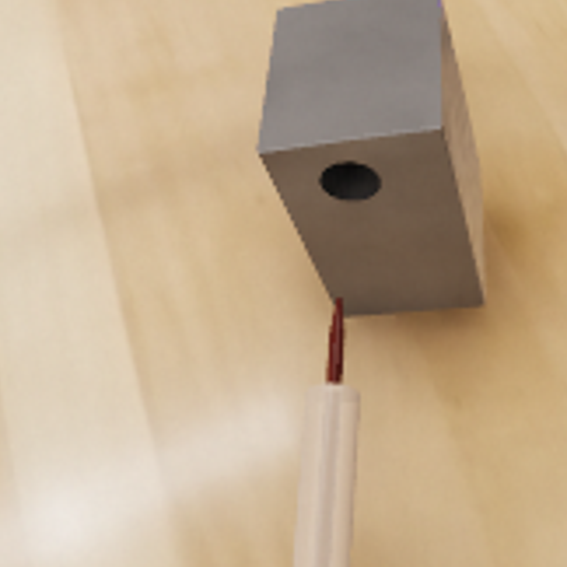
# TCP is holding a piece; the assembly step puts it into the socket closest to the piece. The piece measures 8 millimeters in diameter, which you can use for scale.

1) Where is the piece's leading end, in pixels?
(339, 298)
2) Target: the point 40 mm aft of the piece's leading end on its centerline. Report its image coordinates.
(322, 554)
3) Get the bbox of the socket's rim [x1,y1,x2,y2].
[319, 162, 380, 201]
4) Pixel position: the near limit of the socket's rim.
(351, 162)
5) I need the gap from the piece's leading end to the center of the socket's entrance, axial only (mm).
18 mm
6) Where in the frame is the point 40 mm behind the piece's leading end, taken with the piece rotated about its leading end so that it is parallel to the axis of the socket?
(322, 547)
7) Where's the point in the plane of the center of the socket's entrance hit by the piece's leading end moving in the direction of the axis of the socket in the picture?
(345, 207)
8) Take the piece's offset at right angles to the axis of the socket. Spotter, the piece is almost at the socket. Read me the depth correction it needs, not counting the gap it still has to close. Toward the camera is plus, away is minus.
+7 mm
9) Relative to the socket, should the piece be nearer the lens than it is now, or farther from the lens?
Nearer
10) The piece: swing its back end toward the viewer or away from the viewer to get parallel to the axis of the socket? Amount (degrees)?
toward, 5°
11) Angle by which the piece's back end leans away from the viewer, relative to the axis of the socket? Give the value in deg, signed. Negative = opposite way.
5
